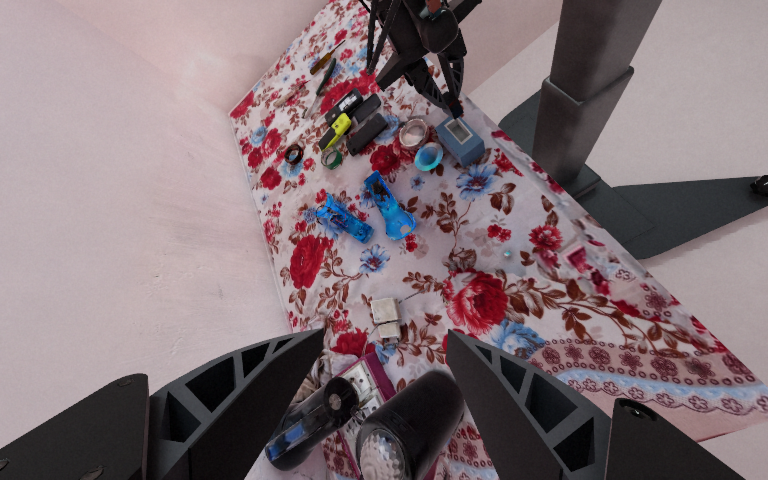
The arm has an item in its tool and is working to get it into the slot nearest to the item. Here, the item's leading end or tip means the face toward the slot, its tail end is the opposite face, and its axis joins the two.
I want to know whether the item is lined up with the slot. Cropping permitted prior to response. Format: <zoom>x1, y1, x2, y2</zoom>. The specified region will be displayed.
<zoom>420, 60, 520, 160</zoom>
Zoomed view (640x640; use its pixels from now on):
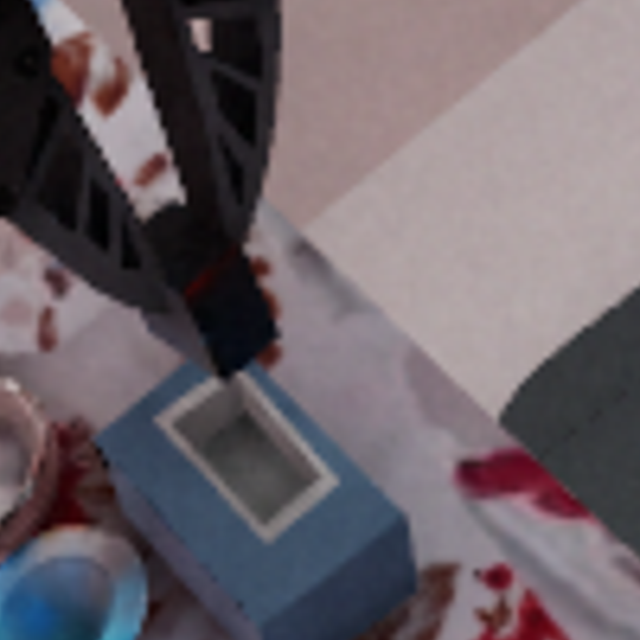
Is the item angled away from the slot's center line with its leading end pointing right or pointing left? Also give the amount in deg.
Right, 7°
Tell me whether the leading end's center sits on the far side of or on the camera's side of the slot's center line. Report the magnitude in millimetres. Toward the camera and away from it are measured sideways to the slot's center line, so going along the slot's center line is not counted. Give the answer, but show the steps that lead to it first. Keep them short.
Leading end at [217, 333], slot at [248, 447]
Gap along the axis ≈ 40.3 mm
Pushed straight in, it lands at [246, 432]
Its miss has a component of 14.9 px away from the camera
Scale that way ≈ 3.09 px/mm
Offset = 14.9 / 3.09 = 4.8 mm
So: Far side, 4.8 mm
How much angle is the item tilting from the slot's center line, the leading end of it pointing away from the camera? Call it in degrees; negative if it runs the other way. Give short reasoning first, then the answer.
If it were straight, the item would be seen about 40° from end-on
It's seen about 61° from end-on
Its tail end leans 61 - 40 = 21° away from the camera, so its leading end points towards the camera
So: -21
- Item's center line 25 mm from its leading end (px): [176, 246]
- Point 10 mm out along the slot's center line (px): [241, 425]
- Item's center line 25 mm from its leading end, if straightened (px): [196, 263]
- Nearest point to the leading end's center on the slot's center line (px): [218, 350]
